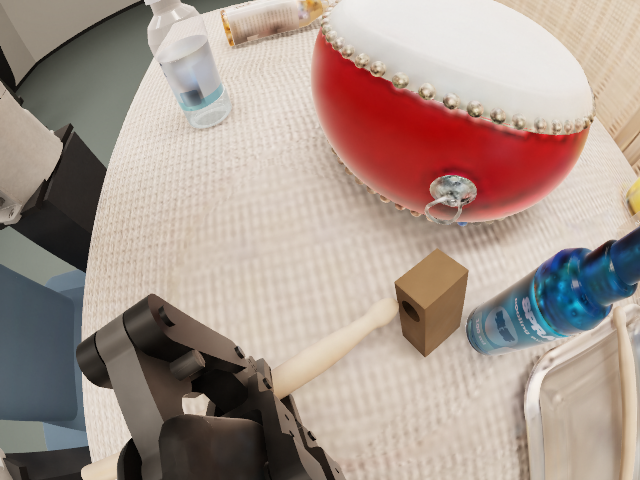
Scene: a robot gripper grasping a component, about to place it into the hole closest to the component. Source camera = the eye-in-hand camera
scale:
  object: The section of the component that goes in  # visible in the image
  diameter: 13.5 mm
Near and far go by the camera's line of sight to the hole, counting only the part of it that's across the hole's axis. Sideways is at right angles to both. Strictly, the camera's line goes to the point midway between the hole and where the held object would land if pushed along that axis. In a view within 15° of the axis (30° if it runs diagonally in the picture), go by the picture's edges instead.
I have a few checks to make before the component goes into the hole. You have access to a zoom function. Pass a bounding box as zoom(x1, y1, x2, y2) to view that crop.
zoom(340, 220, 480, 360)
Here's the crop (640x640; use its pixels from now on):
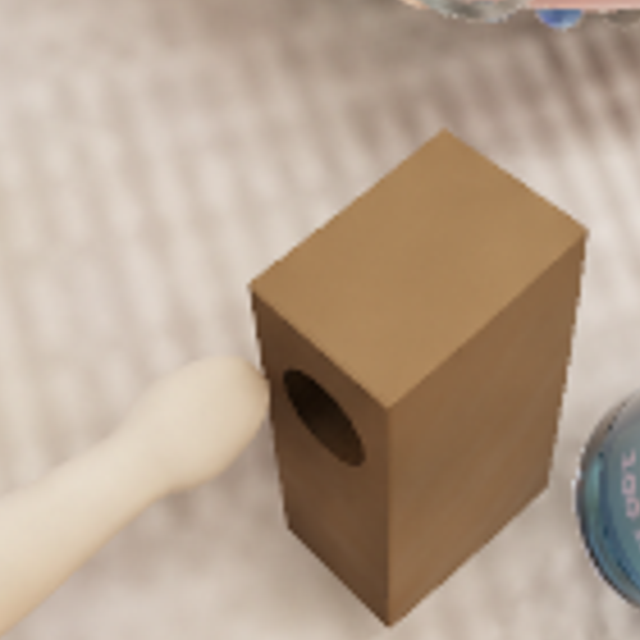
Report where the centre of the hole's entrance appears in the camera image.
(323, 418)
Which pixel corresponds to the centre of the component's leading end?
(257, 373)
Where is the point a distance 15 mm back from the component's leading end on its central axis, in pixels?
(159, 448)
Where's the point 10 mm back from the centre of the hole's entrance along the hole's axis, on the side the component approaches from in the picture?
(259, 469)
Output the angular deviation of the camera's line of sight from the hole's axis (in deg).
72
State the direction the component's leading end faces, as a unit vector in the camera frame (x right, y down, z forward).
[0.82, -0.53, 0.22]
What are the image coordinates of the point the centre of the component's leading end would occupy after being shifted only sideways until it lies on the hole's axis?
(307, 431)
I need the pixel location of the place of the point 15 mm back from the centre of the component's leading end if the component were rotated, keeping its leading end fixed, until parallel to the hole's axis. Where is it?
(159, 448)
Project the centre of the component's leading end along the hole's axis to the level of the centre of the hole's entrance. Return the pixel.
(273, 361)
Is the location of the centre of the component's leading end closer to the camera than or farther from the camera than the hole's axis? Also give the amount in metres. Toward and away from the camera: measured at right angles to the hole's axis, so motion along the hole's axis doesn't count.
0.0016 m farther
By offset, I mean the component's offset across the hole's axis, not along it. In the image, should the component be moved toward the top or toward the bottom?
Bottom
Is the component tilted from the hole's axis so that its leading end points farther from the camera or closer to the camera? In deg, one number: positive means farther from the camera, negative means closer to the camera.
1
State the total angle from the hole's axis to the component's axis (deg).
1
